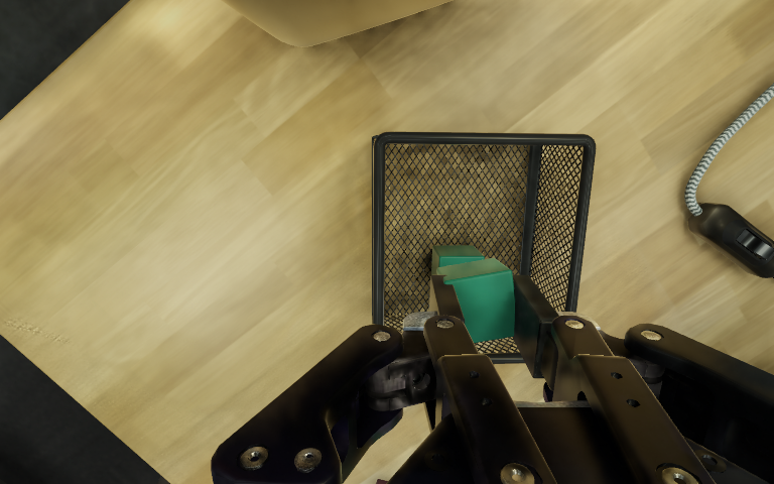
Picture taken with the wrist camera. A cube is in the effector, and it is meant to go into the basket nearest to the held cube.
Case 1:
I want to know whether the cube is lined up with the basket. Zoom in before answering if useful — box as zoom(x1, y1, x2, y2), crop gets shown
zoom(270, 30, 700, 460)
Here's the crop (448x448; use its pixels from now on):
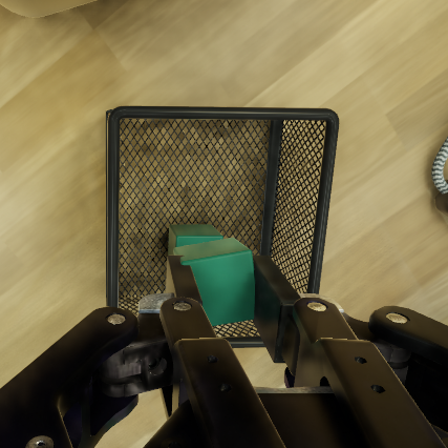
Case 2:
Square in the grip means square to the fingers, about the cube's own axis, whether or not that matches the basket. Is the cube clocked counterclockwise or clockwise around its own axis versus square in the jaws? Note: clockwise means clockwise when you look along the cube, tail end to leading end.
Counterclockwise
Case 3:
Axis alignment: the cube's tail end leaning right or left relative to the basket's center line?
Left
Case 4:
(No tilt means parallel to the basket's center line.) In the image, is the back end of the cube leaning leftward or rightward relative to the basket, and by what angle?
Leftward, 3°
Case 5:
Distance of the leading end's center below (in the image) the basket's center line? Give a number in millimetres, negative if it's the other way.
9.0
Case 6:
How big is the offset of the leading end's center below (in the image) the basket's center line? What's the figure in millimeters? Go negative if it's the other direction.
9.0
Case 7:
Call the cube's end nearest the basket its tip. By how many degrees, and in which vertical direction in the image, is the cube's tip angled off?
5° down
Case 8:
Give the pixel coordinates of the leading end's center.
[207, 272]
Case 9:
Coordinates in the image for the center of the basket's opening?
[218, 236]
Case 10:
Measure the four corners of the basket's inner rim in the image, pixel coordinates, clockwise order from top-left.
[117, 117], [330, 118], [305, 338], [117, 342]
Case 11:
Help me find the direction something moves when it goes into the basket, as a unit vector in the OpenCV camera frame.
[-0.05, -0.24, 0.97]
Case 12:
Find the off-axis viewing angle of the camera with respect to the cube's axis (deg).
19°
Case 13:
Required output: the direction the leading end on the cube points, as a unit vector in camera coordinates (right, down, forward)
[0.01, -0.16, 0.99]
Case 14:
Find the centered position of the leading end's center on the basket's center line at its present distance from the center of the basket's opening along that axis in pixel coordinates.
[231, 250]
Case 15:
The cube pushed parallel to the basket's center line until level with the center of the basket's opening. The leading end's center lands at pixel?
[196, 255]
